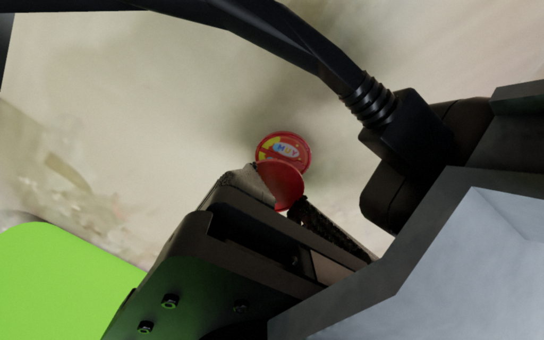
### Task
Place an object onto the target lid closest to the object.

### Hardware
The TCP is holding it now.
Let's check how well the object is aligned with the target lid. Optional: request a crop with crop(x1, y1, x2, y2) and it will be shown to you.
crop(210, 110, 330, 230)
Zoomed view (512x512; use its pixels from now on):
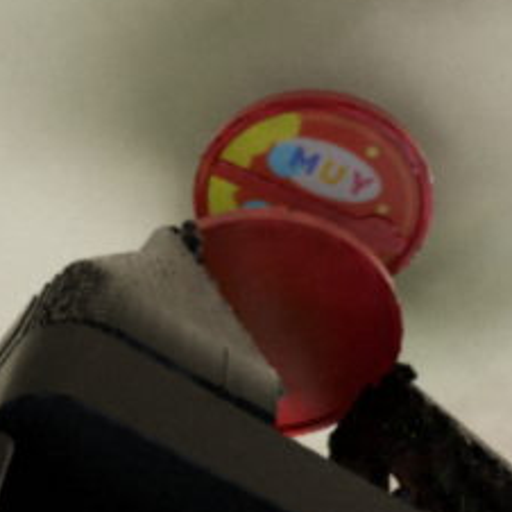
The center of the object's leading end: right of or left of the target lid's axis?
Left
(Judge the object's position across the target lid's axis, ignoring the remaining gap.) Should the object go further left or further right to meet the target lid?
right
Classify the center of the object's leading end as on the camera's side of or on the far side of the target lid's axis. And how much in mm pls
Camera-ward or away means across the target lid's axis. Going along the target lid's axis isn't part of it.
Far side, 7.1 mm
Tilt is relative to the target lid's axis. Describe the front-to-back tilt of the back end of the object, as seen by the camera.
Leaning toward the camera
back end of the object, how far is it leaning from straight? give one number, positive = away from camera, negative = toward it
-4°
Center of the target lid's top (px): (311, 209)
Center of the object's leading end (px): (263, 323)
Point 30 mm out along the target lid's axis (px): (304, 301)
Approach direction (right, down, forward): [0.09, -0.59, 0.80]
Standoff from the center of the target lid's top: 29.2 mm
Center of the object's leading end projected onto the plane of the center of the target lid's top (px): (276, 233)
